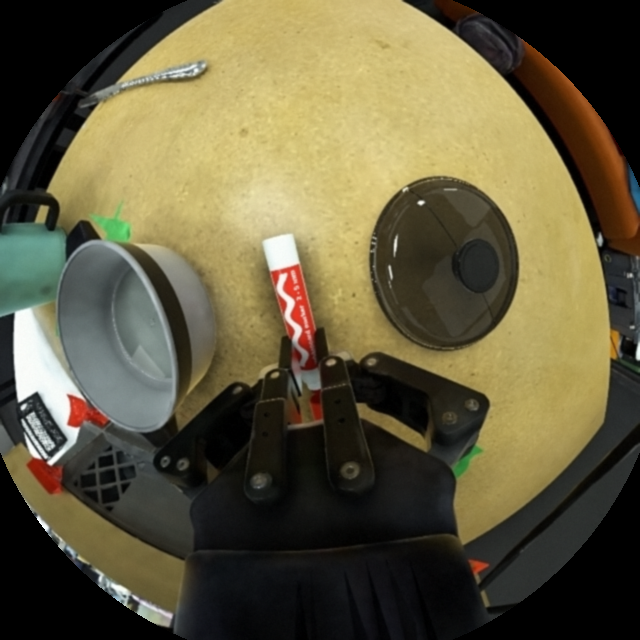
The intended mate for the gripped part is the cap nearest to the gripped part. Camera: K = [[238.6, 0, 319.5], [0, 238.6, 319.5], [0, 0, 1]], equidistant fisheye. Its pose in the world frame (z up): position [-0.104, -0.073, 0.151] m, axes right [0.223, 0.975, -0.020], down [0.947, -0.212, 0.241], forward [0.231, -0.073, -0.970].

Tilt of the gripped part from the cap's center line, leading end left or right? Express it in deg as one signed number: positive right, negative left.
1
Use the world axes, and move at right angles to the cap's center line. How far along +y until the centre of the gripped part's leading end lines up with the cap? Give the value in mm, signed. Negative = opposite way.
0.4
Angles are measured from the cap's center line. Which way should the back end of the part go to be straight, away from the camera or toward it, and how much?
Away from the camera, 4 degrees.
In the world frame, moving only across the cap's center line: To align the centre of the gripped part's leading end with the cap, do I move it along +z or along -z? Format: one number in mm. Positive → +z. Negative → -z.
1.6
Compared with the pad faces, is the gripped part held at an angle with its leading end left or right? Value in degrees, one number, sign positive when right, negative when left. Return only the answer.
1
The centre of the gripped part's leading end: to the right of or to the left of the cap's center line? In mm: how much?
0.1 mm left
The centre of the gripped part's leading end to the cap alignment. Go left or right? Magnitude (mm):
0.1 mm right
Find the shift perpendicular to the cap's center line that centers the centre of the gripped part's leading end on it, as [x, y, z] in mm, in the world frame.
[0.0, 0.4, 1.6]
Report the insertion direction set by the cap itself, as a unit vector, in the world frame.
[1.00, 0.00, 0.00]
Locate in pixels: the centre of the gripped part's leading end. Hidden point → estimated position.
(320, 396)
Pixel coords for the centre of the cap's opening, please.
(320, 397)
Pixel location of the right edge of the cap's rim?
(329, 395)
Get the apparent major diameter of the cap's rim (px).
19
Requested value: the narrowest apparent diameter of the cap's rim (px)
10
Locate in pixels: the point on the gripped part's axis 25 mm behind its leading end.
(311, 366)
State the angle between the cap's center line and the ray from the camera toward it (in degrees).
58
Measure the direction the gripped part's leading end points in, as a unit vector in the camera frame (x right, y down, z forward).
[0.22, 0.92, 0.31]
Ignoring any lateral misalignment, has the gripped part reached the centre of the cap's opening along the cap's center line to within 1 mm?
yes
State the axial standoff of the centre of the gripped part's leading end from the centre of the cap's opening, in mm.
0.5
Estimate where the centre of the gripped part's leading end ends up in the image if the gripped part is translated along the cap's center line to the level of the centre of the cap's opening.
(320, 396)
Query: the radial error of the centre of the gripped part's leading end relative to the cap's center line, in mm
1.7
